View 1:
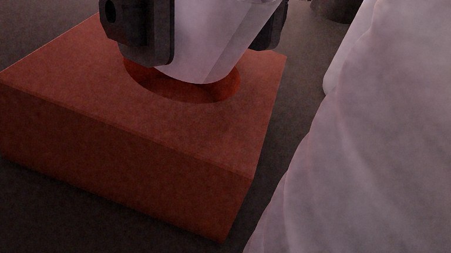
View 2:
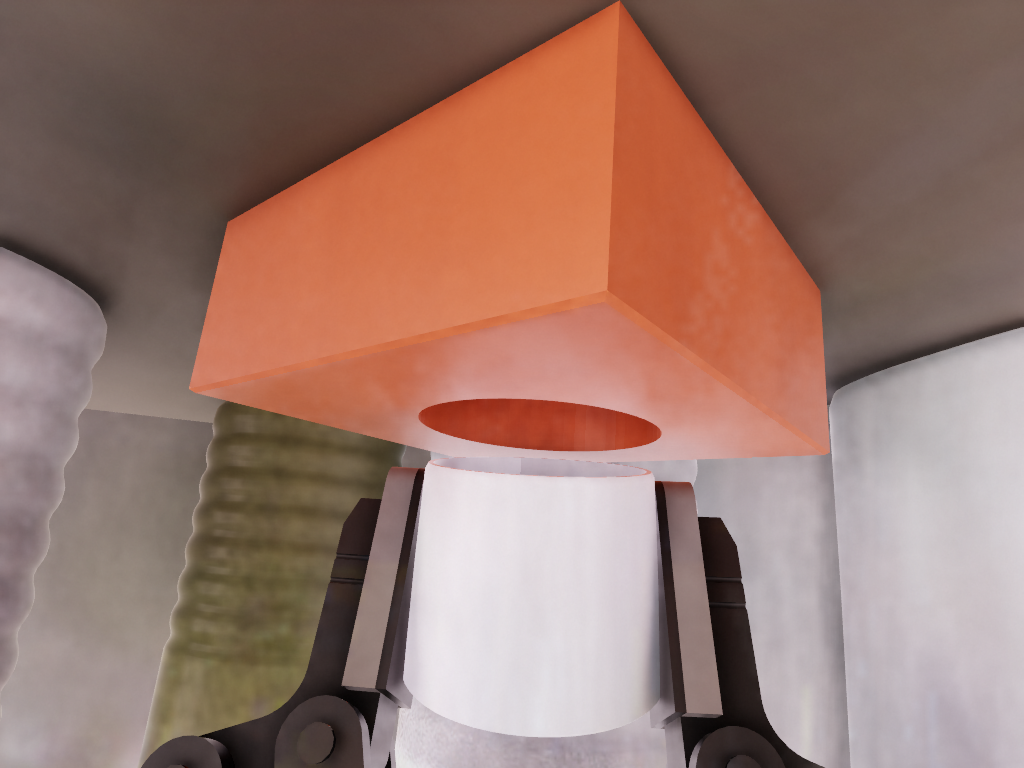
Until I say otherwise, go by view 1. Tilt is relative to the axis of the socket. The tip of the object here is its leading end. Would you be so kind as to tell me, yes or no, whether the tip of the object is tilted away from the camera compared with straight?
Yes

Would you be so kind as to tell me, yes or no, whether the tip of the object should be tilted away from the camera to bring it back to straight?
No

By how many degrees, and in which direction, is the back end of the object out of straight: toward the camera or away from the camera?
9°, toward the camera

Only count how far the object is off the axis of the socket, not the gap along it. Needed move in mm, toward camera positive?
3.2 mm

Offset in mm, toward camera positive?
-3.2 mm

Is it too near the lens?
No

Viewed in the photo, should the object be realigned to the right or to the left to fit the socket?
Right

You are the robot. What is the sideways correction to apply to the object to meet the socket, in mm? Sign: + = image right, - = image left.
+1.9 mm

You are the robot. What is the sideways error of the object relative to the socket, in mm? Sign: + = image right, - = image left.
-1.9 mm

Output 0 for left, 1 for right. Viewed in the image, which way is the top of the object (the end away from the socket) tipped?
1
